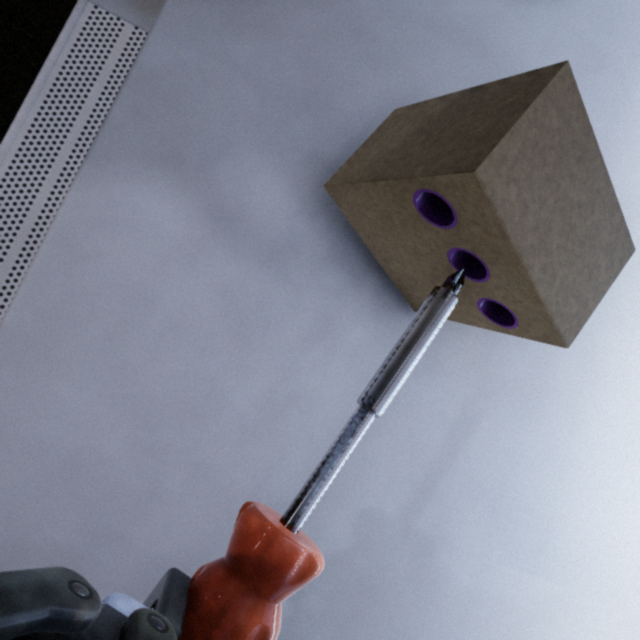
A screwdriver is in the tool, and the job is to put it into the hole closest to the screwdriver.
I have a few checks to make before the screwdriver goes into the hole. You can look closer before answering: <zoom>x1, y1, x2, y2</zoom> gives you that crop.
<zoom>400, 190, 530, 320</zoom>
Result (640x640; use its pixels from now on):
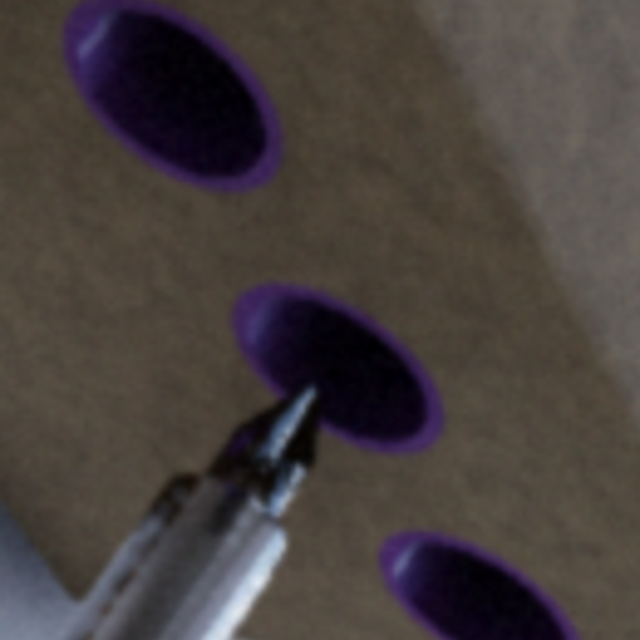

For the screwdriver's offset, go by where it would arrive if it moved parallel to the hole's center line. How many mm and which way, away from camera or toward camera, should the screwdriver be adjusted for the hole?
5 mm away from the camera.

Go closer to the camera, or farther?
Farther.

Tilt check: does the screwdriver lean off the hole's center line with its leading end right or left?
Left

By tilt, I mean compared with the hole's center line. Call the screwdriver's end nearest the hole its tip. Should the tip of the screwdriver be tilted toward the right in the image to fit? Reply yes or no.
yes
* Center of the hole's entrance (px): [335, 370]
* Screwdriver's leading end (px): [313, 389]
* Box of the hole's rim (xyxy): [247, 296, 427, 441]
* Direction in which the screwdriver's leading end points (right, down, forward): [0.58, -0.79, 0.21]

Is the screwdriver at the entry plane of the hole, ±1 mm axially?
No
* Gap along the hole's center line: 5 mm
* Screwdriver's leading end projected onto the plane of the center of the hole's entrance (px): [355, 336]
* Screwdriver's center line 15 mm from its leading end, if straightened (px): [189, 545]
